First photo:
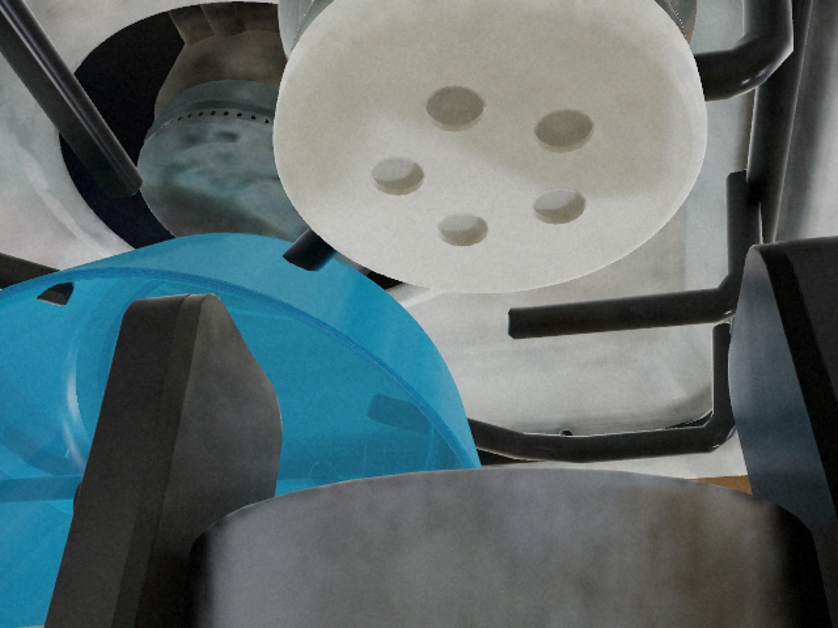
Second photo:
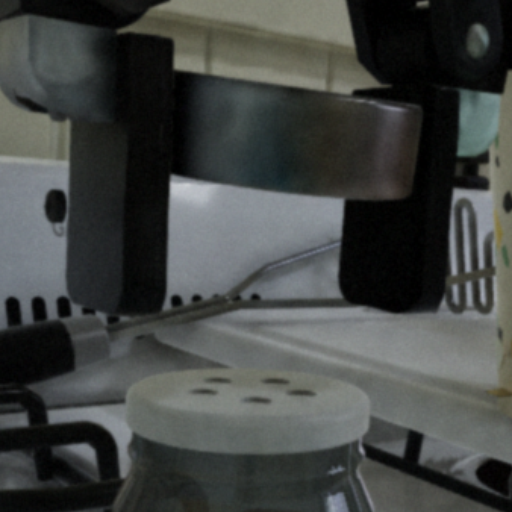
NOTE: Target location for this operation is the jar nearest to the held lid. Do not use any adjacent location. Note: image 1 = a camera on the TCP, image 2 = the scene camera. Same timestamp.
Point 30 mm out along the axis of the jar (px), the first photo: (493, 477)
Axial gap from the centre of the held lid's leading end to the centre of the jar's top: 34.4 mm
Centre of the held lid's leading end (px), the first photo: (494, 558)
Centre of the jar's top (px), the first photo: (486, 174)
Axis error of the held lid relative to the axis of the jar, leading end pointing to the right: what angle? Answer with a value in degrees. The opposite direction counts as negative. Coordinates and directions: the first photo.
-1
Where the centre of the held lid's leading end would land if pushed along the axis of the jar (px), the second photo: (261, 394)
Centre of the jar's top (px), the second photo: (250, 389)
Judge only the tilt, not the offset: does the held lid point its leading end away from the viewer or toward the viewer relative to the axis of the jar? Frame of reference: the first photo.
Toward
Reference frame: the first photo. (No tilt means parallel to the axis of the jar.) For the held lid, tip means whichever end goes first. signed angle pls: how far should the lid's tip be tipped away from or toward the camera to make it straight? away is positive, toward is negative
+7°
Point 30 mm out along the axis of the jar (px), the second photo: (259, 204)
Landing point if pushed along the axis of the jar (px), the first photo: (486, 206)
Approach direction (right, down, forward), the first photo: [0.03, -0.82, 0.57]
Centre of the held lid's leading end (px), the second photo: (271, 177)
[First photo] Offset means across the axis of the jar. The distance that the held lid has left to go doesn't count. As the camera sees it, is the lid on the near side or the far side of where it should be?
the far side
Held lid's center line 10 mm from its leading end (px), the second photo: (278, 111)
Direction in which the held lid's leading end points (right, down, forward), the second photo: [-0.14, 0.97, 0.22]
